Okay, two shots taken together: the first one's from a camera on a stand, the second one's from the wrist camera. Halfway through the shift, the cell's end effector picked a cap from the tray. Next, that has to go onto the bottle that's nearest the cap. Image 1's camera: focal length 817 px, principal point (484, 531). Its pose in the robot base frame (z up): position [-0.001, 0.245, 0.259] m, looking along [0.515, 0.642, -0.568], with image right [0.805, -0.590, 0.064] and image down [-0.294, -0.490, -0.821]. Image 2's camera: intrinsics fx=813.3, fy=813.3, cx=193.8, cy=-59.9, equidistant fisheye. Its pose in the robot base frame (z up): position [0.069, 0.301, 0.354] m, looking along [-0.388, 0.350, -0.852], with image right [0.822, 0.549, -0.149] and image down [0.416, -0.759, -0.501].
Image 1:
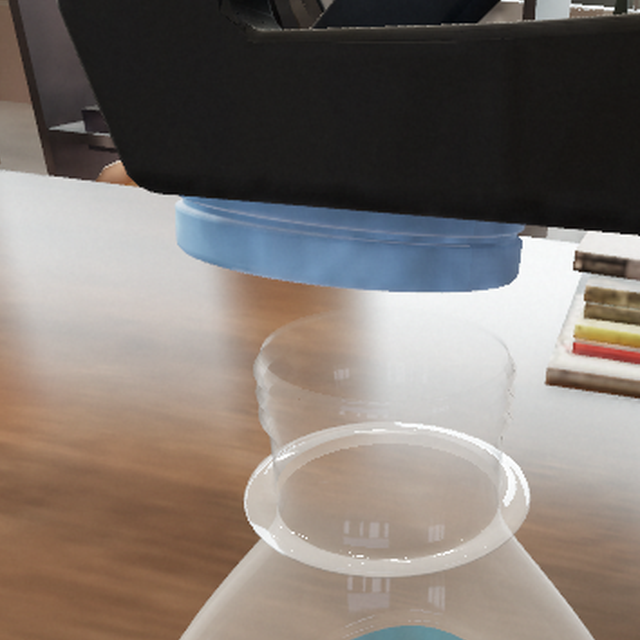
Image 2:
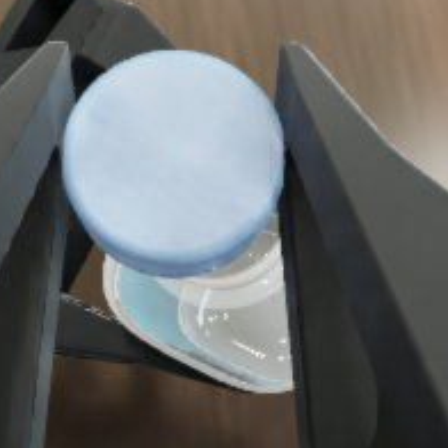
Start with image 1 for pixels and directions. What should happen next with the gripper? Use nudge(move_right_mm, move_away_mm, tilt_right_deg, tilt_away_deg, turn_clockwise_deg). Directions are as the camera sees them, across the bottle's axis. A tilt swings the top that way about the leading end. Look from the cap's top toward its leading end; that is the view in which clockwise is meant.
nudge(3.2, 3.0, -4, -8, 0)
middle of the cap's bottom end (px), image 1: (353, 260)
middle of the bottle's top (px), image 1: (388, 354)
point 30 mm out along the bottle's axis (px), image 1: (387, 10)
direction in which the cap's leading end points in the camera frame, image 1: [-0.11, 0.89, 0.43]
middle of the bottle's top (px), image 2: (211, 202)
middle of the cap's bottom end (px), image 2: (174, 179)
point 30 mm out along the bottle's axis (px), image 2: (180, 154)
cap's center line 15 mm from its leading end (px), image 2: (173, 152)
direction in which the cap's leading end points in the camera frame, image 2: [-0.01, 0.51, 0.86]
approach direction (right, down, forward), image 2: [0.15, 0.50, 0.85]
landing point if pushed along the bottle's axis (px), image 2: (185, 194)
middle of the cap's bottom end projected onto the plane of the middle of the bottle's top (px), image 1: (356, 365)
